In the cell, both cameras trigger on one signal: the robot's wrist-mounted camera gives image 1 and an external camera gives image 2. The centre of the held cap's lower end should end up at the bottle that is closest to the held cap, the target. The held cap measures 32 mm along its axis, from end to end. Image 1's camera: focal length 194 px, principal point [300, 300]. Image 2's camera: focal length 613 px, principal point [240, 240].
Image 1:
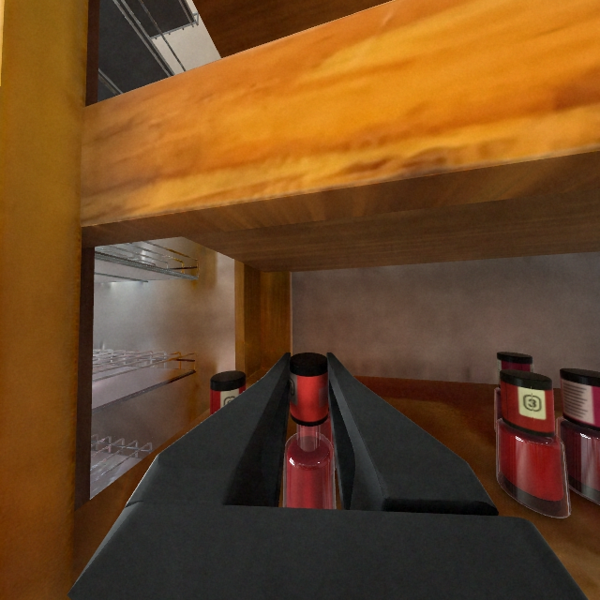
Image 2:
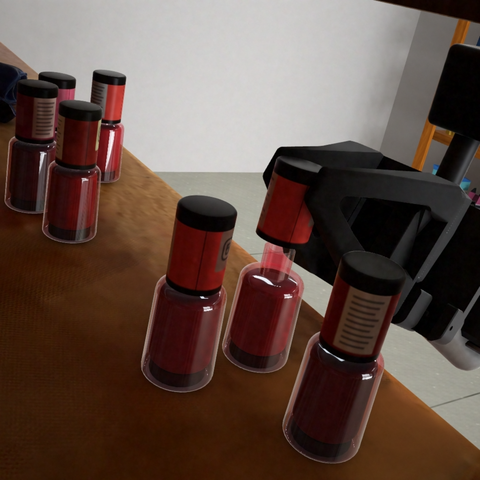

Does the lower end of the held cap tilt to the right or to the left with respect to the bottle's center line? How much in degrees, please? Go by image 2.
left, 3°
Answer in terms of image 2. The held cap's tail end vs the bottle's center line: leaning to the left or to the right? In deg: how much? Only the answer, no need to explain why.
right, 3°
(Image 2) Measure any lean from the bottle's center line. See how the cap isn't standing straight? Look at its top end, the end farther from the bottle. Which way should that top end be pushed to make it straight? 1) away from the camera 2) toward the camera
2
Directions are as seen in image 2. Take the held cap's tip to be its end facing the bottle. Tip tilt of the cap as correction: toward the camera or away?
As correction, the tip should be tilted 4° away from the camera.
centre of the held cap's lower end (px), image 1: [309, 413]
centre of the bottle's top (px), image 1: [308, 421]
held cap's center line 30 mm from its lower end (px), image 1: [308, 361]
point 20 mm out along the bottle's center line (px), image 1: [307, 385]
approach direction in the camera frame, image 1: [0.01, 1.00, -0.04]
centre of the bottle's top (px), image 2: [280, 248]
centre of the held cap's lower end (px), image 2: [281, 238]
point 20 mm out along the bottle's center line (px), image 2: [291, 203]
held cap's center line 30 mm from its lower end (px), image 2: [302, 168]
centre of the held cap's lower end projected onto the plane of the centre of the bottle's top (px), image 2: [278, 247]
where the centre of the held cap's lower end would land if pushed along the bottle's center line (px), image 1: [309, 421]
